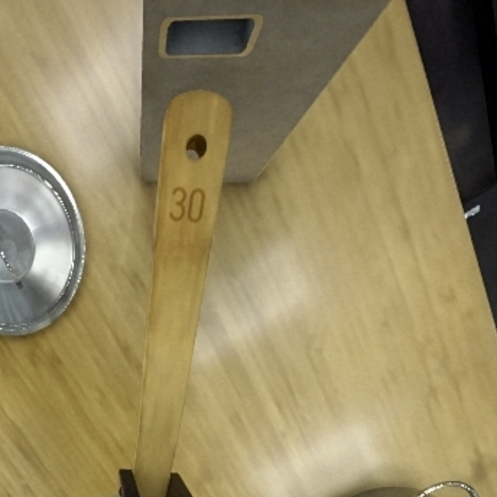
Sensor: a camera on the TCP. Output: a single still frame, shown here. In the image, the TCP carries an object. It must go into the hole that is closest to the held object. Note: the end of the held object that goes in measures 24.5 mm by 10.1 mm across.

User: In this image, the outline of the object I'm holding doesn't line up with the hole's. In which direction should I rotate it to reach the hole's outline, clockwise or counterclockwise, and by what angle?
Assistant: Counterclockwise, 7°.

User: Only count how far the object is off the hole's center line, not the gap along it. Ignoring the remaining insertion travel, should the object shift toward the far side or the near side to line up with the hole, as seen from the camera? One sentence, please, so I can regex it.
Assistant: It should shift toward the far side.

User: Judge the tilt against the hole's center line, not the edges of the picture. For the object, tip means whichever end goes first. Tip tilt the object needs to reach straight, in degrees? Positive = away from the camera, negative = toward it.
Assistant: -2°

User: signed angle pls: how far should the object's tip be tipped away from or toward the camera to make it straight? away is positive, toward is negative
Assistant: -2°
